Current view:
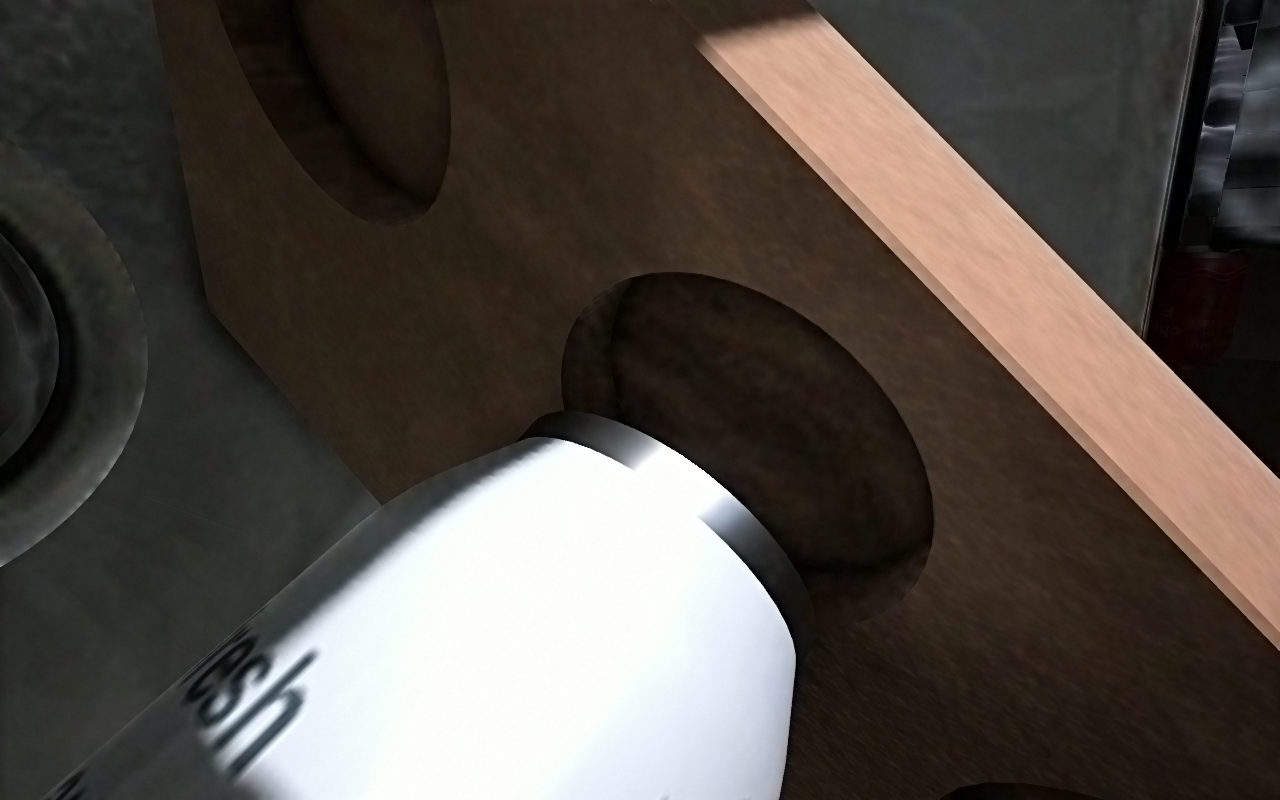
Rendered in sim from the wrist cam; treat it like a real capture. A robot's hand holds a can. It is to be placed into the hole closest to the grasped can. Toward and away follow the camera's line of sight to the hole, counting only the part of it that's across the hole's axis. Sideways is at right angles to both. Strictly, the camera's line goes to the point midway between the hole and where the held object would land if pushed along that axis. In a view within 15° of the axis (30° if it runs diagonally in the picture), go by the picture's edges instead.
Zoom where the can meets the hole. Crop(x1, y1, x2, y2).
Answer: crop(440, 20, 1220, 800)
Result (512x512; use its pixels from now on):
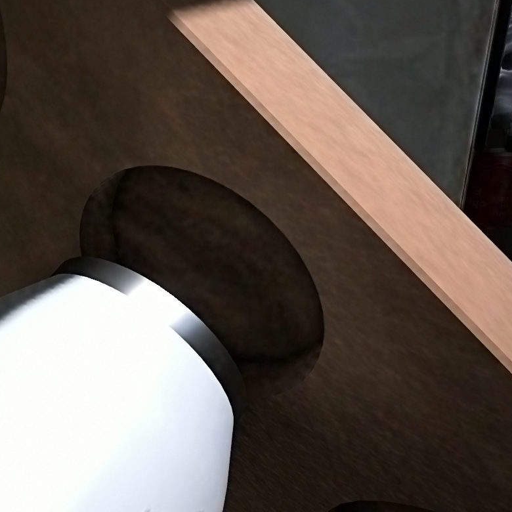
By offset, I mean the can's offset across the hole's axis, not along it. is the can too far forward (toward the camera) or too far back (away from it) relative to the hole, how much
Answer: too far back, 11.1 mm
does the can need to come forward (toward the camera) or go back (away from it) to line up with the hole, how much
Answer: forward, 11.1 mm
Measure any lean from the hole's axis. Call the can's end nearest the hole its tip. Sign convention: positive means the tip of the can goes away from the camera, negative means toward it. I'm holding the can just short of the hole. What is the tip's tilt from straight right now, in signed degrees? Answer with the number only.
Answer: -7
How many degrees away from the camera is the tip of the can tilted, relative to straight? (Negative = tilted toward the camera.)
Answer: -7°
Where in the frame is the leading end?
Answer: (140, 345)
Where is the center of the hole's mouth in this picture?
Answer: (180, 293)
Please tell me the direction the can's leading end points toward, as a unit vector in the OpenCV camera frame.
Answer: [0.58, -0.61, 0.54]
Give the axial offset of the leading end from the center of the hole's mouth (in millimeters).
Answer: 6.6 mm
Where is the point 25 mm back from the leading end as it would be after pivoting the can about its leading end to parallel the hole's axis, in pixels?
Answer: (42, 454)
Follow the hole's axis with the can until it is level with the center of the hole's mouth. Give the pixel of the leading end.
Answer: (159, 323)
